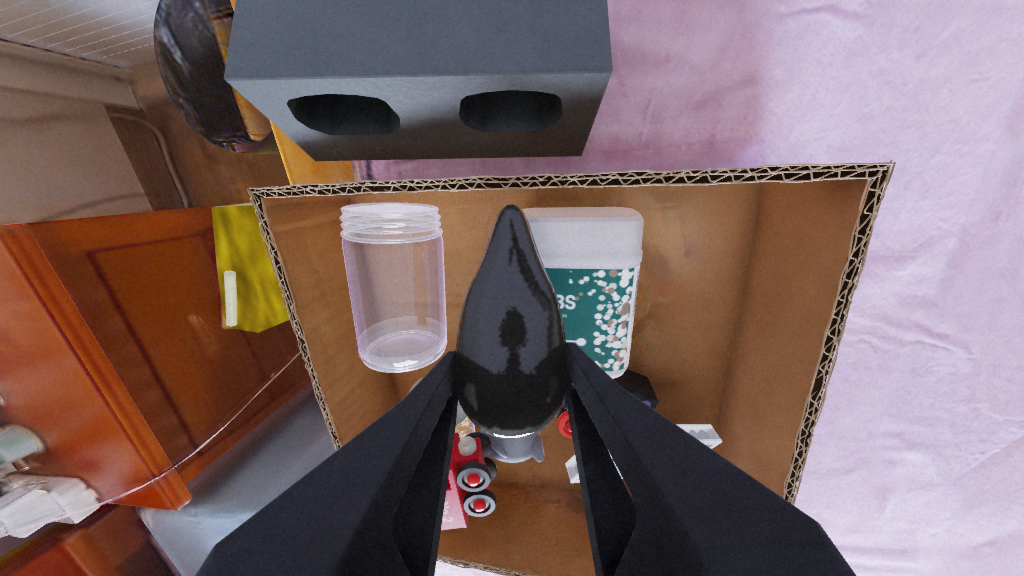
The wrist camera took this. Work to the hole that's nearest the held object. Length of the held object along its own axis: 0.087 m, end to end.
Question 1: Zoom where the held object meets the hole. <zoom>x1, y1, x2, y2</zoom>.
<zoom>190, 0, 750, 560</zoom>
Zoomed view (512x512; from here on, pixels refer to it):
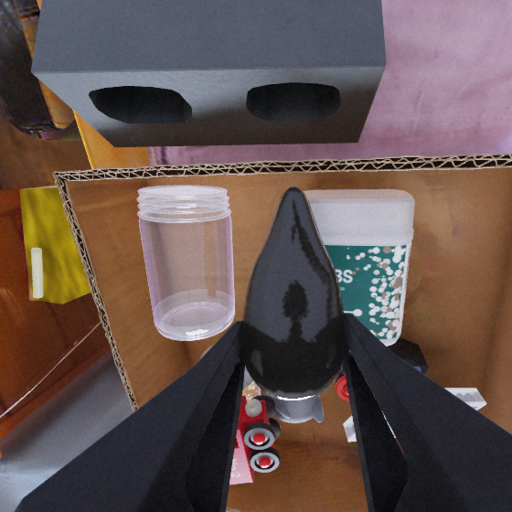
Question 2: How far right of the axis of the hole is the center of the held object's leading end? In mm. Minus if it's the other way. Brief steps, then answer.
Leading end at (294, 187), hole at (293, 103)
Gap along the axis ≈ 37.2 mm
Pushed straight in, it lands at (292, 109)
Its miss has a component of 0.7 px left
Scale that way ≈ 2.28 px/mm
Offset = 0.7 / 2.28 = 0.3 mm
Final answer: -0.3
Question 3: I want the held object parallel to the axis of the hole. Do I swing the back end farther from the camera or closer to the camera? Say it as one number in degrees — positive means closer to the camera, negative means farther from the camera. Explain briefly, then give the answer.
If it were straight, the held object would be seen about 66° from end-on
It's seen about 70° from end-on
Its back end leans 70 - 66 = 4° farther from the camera, so its leading end points closer to the camera
Final answer: 4
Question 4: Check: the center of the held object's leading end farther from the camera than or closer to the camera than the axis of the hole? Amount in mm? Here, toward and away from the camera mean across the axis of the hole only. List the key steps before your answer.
Leading end at (294, 187), hole at (293, 103)
Gap along the axis ≈ 37.2 mm
Pushed straight in, it lands at (292, 109)
Its miss has a component of 5.8 px farther from the camera
Scale that way ≈ 1.61 px/mm
Offset = 5.8 / 1.61 = 3.6 mm
Final answer: 3.6 mm farther
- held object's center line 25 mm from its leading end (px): (293, 246)
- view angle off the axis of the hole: 51°
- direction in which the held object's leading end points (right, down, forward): [0.00, -1.00, 0.09]
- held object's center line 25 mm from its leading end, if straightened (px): (295, 245)
